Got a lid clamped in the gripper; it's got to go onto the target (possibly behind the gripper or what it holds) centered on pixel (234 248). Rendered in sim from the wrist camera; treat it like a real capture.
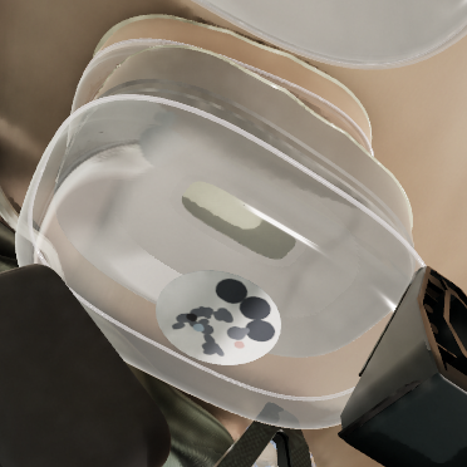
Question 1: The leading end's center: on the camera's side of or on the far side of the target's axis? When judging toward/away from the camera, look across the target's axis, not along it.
camera's side

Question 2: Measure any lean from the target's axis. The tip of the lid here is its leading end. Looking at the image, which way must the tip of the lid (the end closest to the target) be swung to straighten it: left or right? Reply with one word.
left

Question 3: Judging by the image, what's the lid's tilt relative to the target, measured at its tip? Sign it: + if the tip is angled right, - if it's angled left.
3°

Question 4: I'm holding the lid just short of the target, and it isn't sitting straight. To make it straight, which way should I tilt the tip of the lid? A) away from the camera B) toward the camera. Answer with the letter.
B

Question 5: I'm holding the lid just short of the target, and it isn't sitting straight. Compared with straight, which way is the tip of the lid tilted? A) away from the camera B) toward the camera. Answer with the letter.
A

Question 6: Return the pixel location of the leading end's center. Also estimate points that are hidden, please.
(229, 275)

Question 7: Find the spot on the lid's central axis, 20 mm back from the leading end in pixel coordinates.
(218, 315)

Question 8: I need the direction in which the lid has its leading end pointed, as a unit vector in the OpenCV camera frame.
[0.14, -0.55, 0.83]

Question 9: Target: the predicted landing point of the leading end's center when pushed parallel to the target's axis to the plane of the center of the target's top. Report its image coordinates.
(235, 245)

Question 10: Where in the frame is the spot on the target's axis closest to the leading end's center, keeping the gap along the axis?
(229, 279)

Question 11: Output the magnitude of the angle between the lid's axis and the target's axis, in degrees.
3°
